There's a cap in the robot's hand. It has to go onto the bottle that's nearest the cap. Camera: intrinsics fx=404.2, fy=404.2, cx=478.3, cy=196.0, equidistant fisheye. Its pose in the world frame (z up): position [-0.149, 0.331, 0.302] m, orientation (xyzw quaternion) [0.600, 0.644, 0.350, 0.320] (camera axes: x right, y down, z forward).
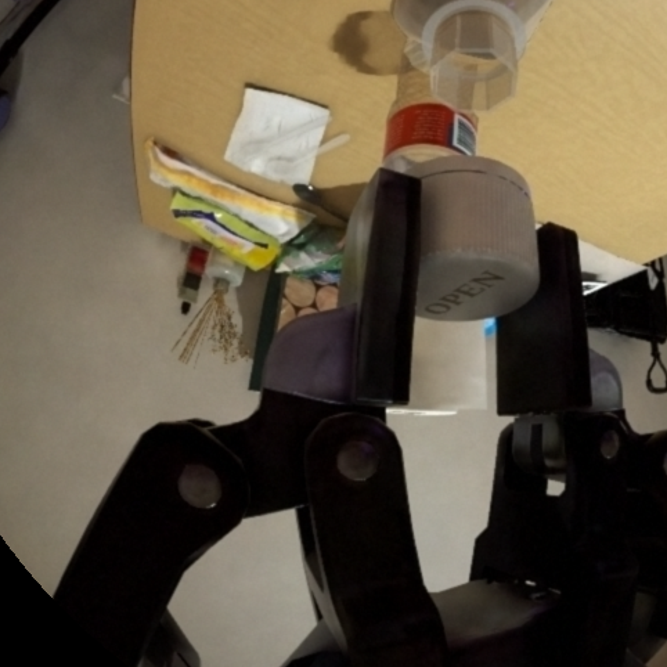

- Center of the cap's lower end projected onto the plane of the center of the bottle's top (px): (462, 81)

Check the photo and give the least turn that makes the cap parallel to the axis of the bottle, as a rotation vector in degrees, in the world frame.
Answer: [2, 6, 0]
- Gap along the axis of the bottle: 40.4 mm

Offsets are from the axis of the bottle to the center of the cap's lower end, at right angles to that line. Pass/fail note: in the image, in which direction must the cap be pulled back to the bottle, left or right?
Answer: Right

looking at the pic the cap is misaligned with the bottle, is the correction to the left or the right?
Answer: to the right
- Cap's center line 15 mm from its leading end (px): (461, 266)
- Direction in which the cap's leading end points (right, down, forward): [-0.06, -0.78, 0.63]

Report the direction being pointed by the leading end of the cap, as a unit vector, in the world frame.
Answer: [0.10, -0.04, -0.99]

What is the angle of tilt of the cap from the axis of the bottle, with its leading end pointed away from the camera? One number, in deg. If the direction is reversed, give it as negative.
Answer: 6
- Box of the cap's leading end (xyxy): [386, 154, 530, 243]
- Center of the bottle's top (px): (474, 83)
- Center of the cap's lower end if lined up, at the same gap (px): (474, 206)
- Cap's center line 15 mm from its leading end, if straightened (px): (457, 269)
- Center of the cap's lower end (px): (459, 205)
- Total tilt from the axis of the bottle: 6°
